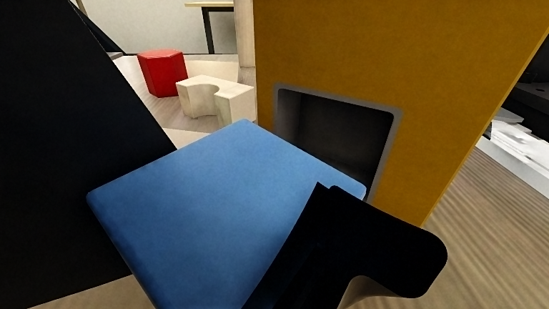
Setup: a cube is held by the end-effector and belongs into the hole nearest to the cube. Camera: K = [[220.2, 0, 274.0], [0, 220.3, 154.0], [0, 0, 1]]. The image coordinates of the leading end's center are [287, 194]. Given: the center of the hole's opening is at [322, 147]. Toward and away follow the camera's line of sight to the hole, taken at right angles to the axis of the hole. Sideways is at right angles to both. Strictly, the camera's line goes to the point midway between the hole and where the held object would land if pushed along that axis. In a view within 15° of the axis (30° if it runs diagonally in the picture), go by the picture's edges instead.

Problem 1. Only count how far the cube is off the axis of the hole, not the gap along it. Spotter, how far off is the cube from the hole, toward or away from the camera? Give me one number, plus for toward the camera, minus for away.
+4 mm
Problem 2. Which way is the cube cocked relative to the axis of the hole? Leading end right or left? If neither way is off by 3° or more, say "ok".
right
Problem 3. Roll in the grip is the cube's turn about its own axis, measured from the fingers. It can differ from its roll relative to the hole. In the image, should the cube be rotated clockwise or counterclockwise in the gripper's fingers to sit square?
counterclockwise
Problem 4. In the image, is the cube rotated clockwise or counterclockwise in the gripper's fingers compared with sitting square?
clockwise
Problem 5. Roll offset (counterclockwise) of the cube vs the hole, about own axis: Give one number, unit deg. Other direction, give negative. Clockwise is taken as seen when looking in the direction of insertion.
-5.8
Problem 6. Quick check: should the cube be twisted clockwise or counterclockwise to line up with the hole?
counterclockwise
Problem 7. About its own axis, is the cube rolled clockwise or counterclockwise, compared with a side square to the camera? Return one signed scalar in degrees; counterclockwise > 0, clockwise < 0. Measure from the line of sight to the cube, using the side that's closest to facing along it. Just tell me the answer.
23.4
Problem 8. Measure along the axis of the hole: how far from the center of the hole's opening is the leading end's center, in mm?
28 mm
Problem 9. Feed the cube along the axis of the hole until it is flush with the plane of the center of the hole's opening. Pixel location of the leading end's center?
[330, 139]
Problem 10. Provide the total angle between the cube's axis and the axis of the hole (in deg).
8.2°
